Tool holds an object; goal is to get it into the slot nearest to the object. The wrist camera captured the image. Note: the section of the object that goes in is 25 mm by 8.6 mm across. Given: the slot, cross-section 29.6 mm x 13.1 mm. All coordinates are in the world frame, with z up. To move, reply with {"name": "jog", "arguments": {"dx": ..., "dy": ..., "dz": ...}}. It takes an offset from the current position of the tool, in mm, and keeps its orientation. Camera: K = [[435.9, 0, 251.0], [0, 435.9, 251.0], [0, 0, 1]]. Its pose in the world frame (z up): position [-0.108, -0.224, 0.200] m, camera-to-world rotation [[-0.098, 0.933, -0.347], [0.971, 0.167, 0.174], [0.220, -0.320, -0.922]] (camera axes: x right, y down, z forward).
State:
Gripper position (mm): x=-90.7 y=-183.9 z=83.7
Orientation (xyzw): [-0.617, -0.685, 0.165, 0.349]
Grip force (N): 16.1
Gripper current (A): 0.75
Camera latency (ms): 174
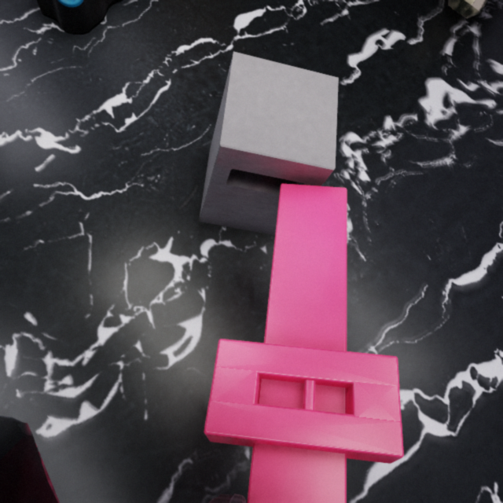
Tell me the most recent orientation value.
[-0.617, -0.685, 0.165, 0.349]
